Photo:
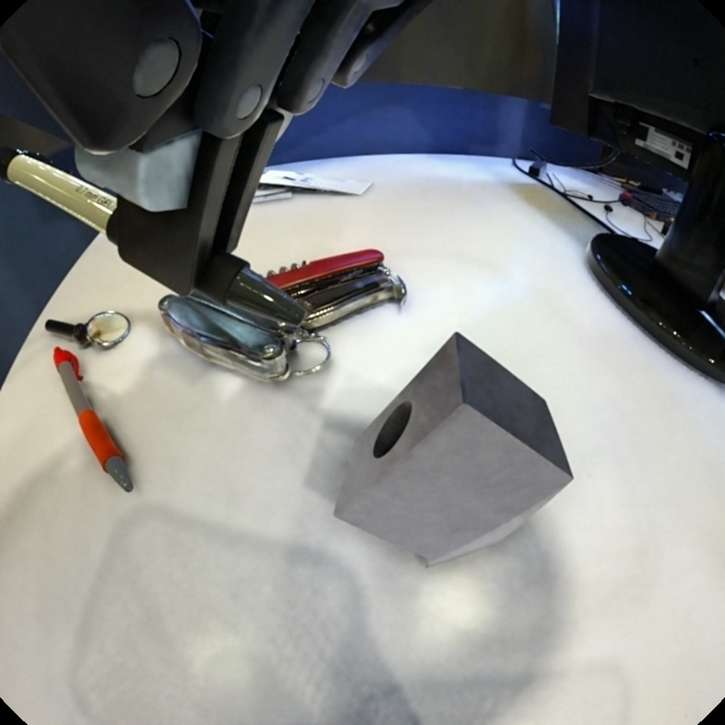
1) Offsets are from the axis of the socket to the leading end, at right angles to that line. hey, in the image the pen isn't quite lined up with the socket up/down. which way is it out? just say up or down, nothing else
up
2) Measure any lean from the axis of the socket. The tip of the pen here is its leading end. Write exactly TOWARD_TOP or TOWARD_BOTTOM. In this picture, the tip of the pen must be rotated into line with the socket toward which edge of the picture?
TOWARD_BOTTOM
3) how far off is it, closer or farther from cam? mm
closer, 4 mm
